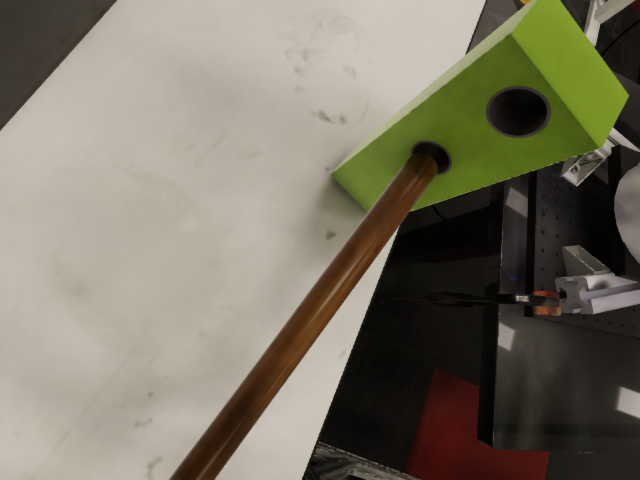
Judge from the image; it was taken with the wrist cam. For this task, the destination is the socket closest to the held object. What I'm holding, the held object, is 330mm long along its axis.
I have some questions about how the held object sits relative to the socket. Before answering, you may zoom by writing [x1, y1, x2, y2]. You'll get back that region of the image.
[350, 110, 480, 240]
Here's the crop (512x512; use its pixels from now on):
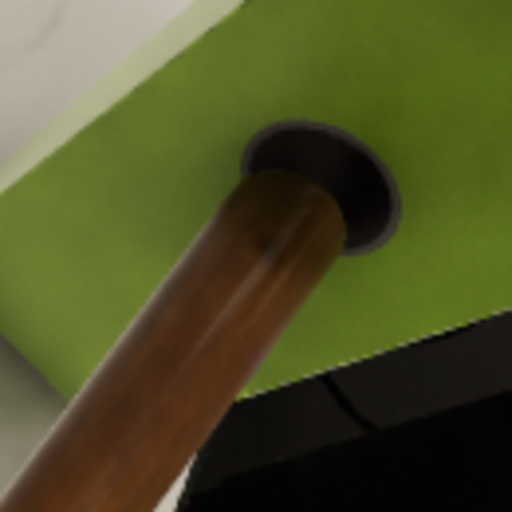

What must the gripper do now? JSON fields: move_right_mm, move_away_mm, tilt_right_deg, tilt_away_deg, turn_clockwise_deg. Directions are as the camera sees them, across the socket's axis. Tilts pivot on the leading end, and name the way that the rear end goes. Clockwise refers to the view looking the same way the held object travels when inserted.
{"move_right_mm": 0.9, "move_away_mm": -0.1, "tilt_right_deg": -1, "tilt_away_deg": 4, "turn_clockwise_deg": 0}

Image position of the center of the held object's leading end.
[292, 213]

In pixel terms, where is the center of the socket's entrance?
[318, 191]

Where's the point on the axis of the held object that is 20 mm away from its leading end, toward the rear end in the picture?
[216, 314]

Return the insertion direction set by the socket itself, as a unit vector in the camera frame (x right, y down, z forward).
[0.60, -0.73, 0.33]

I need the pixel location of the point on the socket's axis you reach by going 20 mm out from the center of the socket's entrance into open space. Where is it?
[238, 294]

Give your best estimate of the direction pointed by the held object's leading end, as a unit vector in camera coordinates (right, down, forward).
[0.59, -0.71, 0.39]

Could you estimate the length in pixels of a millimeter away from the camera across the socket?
5.3

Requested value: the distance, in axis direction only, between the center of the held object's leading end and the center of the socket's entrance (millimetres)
5

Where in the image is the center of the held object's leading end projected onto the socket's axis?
[298, 216]

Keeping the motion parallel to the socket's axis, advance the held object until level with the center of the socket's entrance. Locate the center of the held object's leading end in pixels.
[312, 187]
